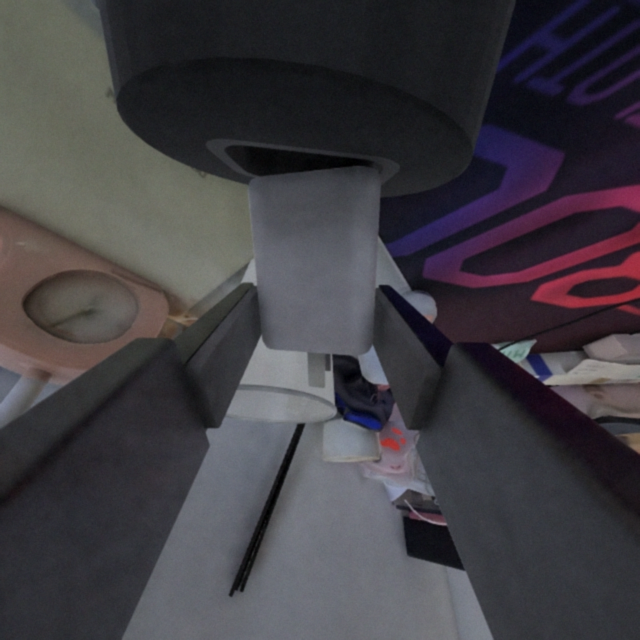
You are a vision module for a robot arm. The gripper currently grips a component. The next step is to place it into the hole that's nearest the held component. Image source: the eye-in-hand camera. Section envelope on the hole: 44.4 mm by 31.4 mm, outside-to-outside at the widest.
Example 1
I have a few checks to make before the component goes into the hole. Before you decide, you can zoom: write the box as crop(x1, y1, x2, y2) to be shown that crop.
crop(120, 40, 480, 400)
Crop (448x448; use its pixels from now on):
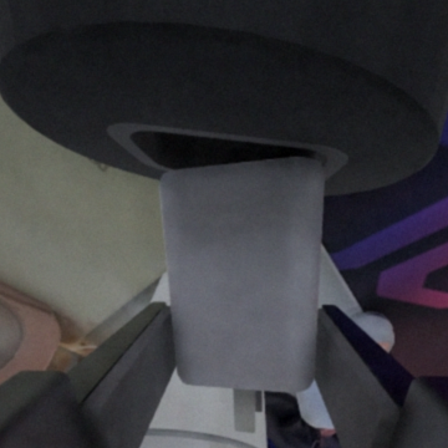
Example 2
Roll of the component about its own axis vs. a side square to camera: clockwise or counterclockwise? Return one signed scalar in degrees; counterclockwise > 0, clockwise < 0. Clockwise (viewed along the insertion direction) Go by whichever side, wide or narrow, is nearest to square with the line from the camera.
13
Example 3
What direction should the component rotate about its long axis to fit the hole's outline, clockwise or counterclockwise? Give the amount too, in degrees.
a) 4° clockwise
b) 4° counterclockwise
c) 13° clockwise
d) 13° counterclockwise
c
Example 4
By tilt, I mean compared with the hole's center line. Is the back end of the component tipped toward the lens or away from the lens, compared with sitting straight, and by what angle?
Toward the lens, 5°
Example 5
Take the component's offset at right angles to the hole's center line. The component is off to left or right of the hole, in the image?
Right
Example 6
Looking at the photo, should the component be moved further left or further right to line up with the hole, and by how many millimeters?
Further left, 3.3 mm
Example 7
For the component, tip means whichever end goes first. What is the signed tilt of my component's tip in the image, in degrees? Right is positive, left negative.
-6°
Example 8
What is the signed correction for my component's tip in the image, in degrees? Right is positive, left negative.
6°
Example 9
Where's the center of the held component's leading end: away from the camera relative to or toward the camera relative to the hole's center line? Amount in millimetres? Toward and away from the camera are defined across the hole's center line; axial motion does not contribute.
toward, 0.6 mm
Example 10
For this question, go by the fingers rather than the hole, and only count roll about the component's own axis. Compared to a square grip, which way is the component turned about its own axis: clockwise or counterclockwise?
counterclockwise
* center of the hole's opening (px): [232, 162]
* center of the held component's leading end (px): [244, 177]
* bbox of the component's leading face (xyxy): [161, 152, 322, 194]
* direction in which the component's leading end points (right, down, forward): [-0.02, -0.96, -0.28]
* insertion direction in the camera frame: [0.09, -0.93, -0.35]
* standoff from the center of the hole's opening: 3.1 mm
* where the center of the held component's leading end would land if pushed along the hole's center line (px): [245, 163]
